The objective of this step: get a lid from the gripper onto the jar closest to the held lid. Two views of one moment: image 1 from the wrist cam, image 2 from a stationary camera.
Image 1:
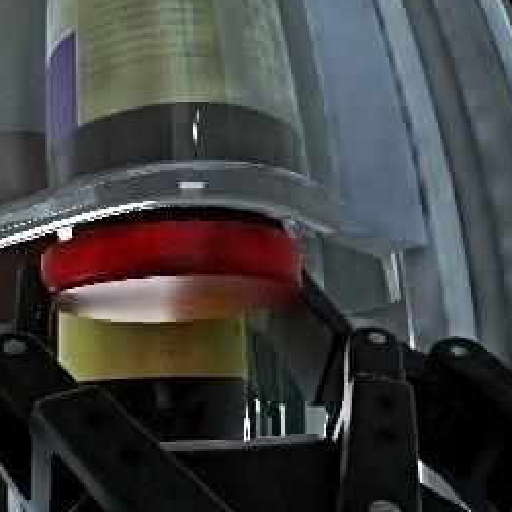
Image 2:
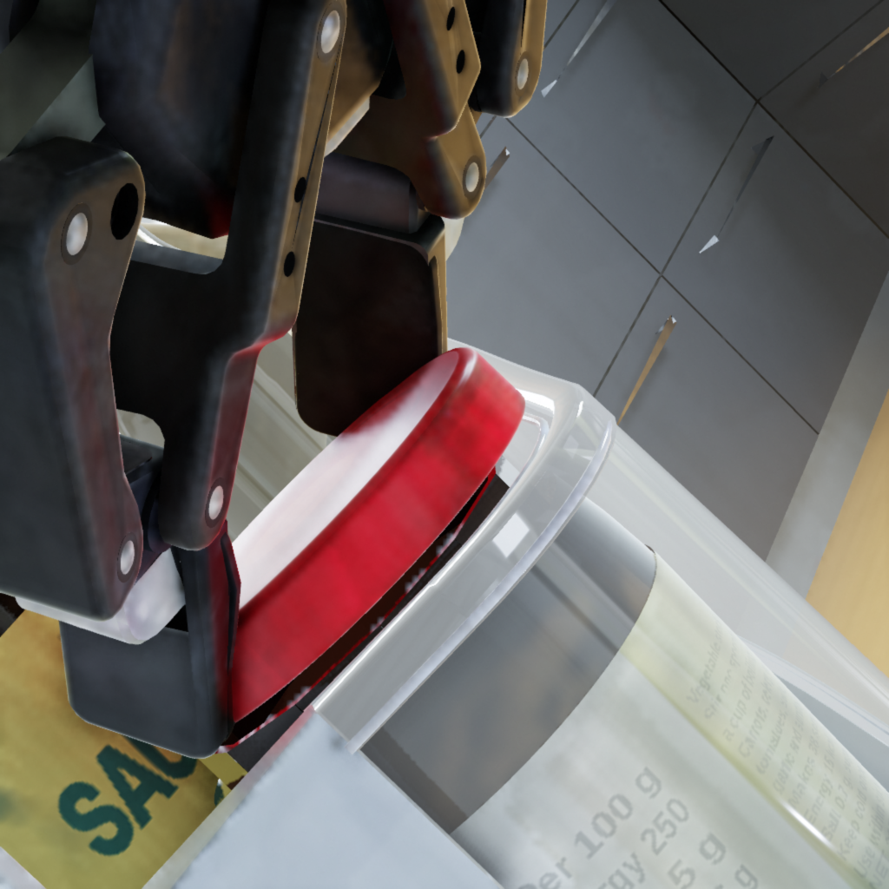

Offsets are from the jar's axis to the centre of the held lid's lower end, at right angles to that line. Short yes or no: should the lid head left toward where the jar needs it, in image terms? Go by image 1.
No
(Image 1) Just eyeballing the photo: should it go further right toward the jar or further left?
It should go further right.
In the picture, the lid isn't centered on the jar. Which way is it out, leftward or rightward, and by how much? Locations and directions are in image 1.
Leftward, 3.0 mm
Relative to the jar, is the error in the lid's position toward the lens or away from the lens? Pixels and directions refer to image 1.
Toward the lens
